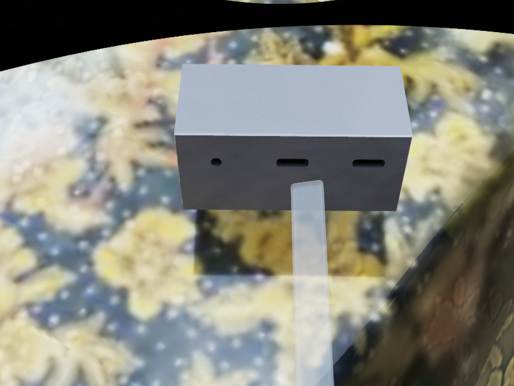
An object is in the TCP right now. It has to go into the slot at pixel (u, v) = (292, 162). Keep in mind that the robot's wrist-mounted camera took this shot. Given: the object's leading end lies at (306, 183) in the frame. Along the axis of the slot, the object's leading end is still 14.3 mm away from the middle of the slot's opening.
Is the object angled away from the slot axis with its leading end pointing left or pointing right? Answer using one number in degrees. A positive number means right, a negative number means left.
0
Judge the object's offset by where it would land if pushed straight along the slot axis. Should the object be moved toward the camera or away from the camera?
away from the camera
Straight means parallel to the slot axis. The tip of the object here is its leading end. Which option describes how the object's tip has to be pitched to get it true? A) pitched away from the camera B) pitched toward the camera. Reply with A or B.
A
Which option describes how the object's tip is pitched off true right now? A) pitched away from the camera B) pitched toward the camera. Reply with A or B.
B
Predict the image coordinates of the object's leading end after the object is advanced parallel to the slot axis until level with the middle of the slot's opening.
(304, 137)
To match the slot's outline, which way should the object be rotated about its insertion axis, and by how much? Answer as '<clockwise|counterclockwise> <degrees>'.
clockwise 14
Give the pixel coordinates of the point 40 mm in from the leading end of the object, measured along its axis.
(314, 358)
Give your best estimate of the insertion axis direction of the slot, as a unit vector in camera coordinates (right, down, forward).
[0.00, -0.76, 0.65]
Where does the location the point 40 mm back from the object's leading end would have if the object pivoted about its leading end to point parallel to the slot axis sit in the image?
(314, 344)
